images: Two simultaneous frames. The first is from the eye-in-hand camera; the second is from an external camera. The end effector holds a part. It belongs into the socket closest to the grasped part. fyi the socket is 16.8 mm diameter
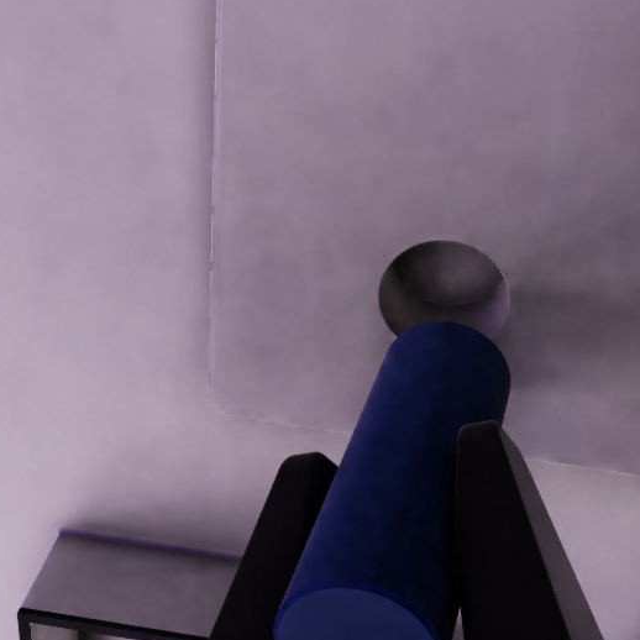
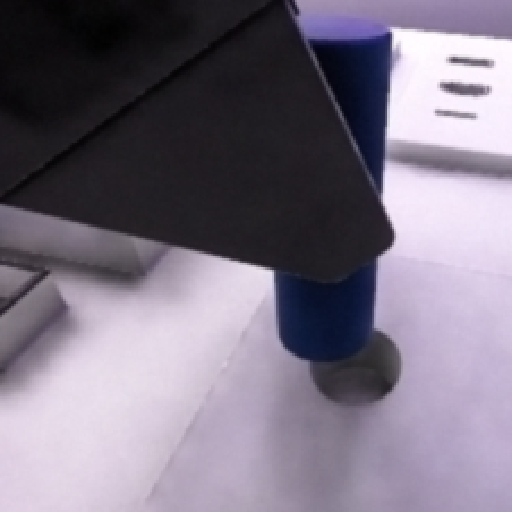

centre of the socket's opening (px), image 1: (443, 299)
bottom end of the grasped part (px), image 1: (446, 376)
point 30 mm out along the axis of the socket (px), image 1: (424, 431)
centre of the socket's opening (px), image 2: (356, 362)
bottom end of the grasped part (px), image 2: (326, 326)
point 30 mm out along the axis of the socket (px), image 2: (356, 238)
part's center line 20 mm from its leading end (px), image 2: (326, 229)
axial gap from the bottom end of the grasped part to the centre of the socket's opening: 11 mm
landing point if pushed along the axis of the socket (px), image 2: (328, 364)
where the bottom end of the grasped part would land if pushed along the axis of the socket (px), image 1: (452, 333)
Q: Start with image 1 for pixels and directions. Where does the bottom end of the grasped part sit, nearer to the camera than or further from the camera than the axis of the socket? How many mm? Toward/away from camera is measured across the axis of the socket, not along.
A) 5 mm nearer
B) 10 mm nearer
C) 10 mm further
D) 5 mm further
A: D
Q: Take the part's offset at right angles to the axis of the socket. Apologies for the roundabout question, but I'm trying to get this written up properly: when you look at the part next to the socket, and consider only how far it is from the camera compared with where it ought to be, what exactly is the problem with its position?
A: It's too far from the camera
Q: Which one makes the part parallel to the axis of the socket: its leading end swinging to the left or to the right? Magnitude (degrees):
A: 5.7° left
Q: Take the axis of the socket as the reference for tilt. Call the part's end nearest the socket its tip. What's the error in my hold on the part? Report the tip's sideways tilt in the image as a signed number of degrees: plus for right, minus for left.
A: 5.7°
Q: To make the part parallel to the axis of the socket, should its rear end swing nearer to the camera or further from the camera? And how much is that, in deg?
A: 0.4° further
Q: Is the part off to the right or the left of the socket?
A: It's off to the right.
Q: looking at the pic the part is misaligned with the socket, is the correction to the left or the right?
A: to the left
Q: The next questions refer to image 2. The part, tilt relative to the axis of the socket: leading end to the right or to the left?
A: left
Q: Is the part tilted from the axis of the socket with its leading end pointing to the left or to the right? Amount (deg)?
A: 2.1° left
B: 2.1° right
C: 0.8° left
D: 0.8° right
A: A
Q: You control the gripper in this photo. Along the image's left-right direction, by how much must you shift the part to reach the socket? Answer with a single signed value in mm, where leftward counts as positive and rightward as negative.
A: -5 mm
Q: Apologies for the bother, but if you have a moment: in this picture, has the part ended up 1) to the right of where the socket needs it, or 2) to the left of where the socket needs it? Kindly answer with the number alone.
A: 2
